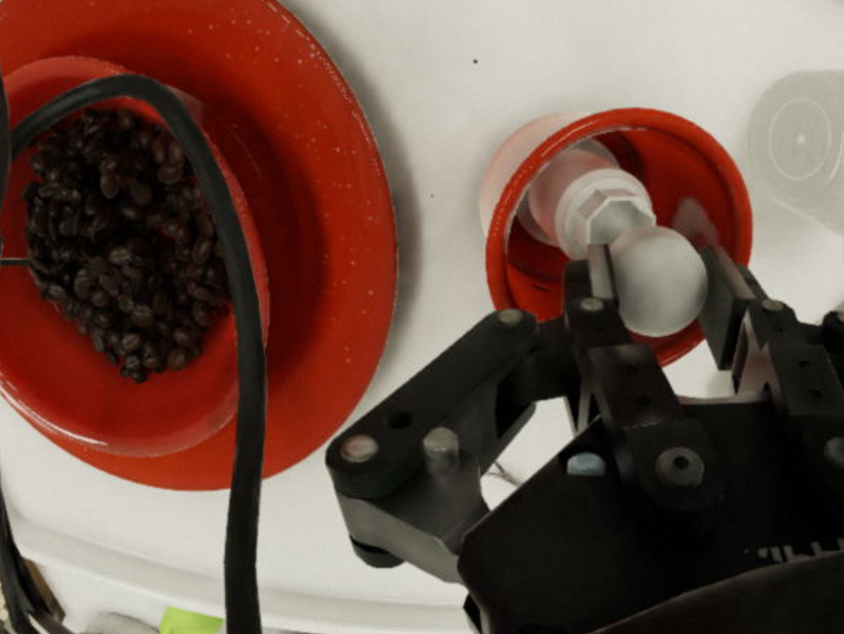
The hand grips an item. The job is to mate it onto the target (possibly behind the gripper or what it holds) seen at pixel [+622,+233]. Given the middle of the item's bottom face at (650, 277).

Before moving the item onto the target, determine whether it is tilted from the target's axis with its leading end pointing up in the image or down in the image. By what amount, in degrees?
down, 9°

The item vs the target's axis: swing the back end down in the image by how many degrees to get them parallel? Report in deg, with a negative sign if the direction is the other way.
9

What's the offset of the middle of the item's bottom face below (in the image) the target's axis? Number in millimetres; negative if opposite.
9.3

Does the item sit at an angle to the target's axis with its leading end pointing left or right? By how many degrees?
right, 14°
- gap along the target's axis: 17.5 mm
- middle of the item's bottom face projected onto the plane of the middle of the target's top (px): (630, 259)
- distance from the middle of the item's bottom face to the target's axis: 9.9 mm
